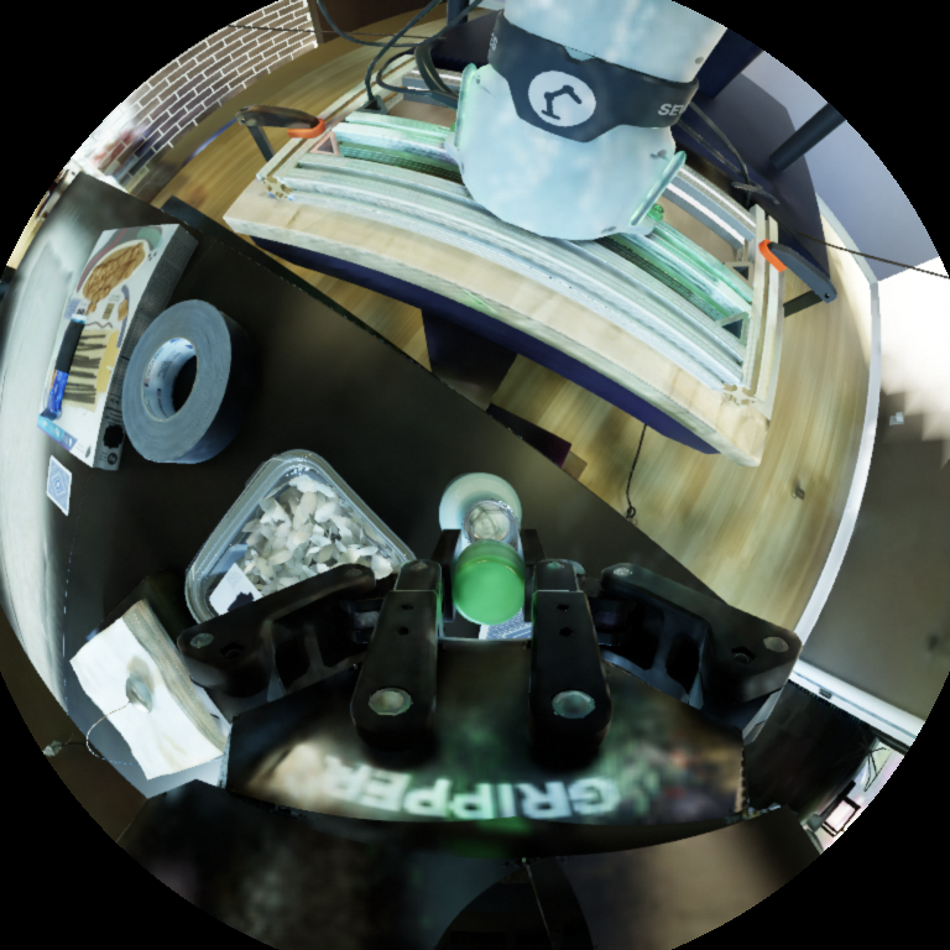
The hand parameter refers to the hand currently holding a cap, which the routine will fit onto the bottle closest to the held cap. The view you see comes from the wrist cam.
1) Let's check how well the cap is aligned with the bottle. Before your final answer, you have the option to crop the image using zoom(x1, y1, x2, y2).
zoom(350, 430, 560, 640)
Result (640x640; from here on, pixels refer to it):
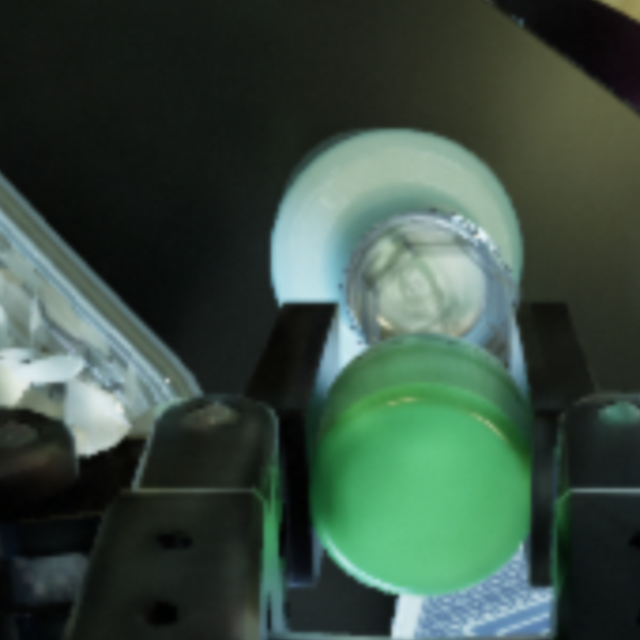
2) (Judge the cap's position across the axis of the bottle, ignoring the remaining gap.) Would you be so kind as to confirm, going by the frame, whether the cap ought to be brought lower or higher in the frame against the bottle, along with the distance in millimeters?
Higher, 12.4 mm
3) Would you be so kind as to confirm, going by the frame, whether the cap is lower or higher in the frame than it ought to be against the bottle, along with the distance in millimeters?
Lower, 12.4 mm
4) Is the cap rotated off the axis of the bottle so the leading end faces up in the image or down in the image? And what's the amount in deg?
Up, 4.0 degrees
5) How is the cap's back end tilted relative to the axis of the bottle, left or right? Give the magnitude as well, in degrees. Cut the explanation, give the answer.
Left, 7.0 degrees
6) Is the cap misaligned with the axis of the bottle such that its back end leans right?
No
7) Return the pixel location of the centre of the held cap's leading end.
(424, 432)
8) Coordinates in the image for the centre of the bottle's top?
(444, 321)
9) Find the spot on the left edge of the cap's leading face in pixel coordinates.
(318, 430)
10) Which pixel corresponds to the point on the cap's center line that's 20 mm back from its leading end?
(422, 498)
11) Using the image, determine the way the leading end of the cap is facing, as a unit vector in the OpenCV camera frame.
[0.05, -0.08, 1.00]
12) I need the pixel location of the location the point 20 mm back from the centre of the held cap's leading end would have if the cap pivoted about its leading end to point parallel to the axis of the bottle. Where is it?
(445, 485)
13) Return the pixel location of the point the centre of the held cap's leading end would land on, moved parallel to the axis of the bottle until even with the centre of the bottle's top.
(417, 416)
